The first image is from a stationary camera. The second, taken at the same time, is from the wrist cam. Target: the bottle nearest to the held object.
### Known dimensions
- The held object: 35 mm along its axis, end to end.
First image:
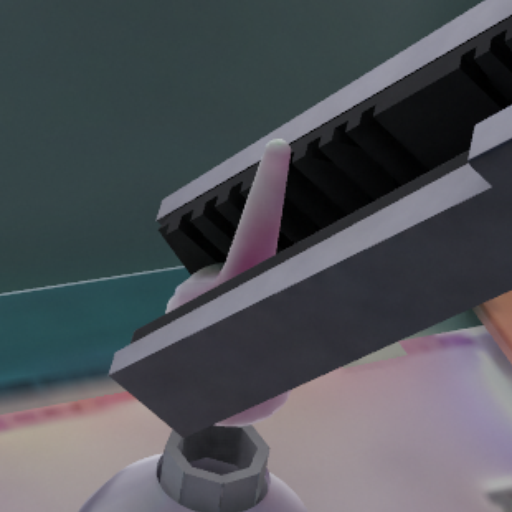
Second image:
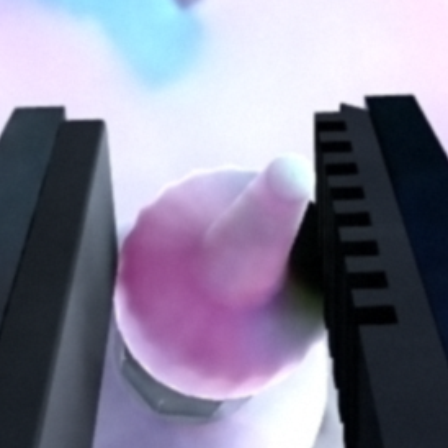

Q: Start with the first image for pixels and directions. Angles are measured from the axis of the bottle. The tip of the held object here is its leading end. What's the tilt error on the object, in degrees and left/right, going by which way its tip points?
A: 3° left
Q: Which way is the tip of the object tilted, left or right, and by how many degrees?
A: Left, 3 degrees
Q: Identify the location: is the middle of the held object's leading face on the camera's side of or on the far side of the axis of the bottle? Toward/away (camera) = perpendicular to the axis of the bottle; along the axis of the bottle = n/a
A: Far side
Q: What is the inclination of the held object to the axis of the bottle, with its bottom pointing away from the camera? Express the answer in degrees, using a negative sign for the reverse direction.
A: 1
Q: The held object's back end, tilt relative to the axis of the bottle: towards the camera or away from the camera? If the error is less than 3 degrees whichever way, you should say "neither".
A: neither
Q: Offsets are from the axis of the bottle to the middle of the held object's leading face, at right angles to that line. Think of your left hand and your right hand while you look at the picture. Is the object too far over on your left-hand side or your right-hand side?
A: It's too far over on the left-hand side.
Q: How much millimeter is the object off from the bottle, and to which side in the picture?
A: 0.8 mm to the left
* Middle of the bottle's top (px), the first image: x=217, y=447
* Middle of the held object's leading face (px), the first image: x=221, y=380
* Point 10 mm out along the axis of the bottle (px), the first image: x=227, y=385
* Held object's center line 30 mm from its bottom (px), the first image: x=268, y=182
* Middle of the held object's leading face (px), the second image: x=215, y=298
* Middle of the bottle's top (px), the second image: x=194, y=336
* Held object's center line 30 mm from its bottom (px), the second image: x=269, y=197
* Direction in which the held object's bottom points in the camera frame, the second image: [-0.16, 0.13, 0.98]
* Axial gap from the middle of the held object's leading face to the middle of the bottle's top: 10.1 mm
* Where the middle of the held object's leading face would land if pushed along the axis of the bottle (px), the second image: x=202, y=326
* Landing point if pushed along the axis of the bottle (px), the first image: x=211, y=442
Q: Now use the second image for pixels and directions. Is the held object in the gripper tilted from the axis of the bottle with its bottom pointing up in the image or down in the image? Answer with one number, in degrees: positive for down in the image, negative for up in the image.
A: -3
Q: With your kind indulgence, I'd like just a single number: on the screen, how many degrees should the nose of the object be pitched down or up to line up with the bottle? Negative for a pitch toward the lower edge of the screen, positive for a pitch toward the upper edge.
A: -3°
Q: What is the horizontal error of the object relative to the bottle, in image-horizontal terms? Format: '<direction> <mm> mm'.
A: right 0.7 mm
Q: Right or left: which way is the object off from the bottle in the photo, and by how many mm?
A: Right, 0.7 mm
